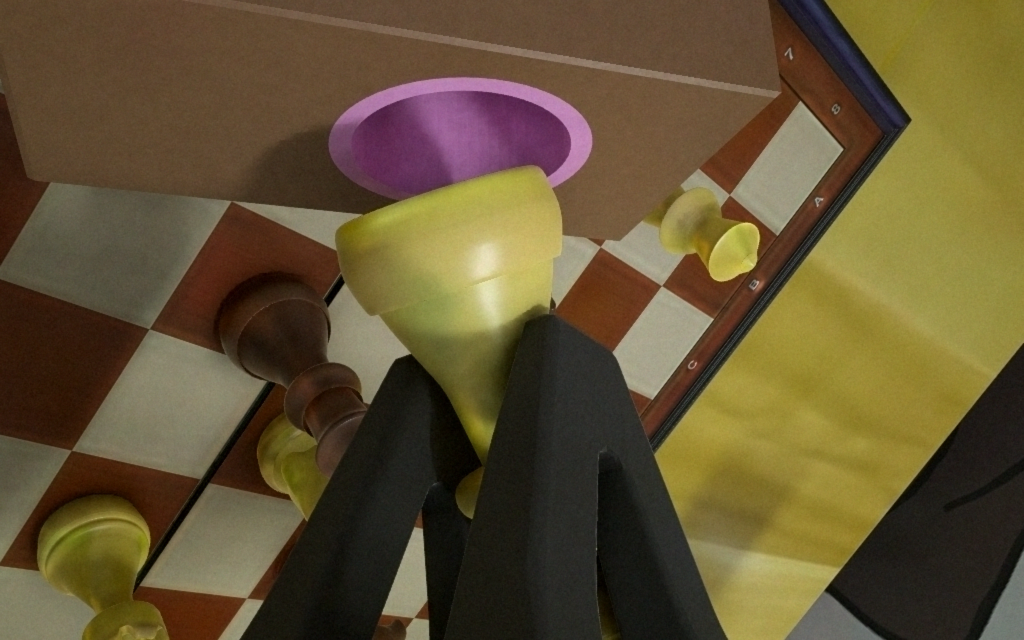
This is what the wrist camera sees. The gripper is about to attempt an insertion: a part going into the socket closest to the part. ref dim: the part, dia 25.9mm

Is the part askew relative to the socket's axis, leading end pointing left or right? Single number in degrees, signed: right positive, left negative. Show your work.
Leading end at (437, 197)
20 mm back along its center line: (491, 363)
If it were straight, that would be at (440, 366)
The difference has a component of 51.9 px right
At about 8.99 px/mm, that's 51.9 / 8.99 = 5.8 mm
Its back end leans asin(5.8 / 20) = 17° that way, so its leading end points left
Final answer: -17
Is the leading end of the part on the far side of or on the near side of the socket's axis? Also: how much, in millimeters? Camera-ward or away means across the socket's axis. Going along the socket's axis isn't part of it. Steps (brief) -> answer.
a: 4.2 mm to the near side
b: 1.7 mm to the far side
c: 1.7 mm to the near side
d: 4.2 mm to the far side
Leading end at (437, 197), socket at (461, 150)
Gap along the axis ≈ 8.3 mm
Pushed straight in, it lands at (436, 133)
Its miss has a component of 17.6 px to the near side
Scale that way ≈ 4.18 px/mm
Offset = 17.6 / 4.18 = 4.2 mm
Final answer: a
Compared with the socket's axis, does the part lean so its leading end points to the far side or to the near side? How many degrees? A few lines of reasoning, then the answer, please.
If it were straight, the part would be seen about 64° from end-on
It's seen about 86° from end-on
Its back end leans 86 - 64 = 22° to the far side, so its leading end points to the near side
Final answer: 22° to the near side
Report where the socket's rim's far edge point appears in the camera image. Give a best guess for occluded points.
(461, 198)
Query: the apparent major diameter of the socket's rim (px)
221
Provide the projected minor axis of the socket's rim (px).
108
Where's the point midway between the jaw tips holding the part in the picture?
(503, 349)
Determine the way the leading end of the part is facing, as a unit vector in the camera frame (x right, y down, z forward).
[-0.31, -0.95, -0.07]
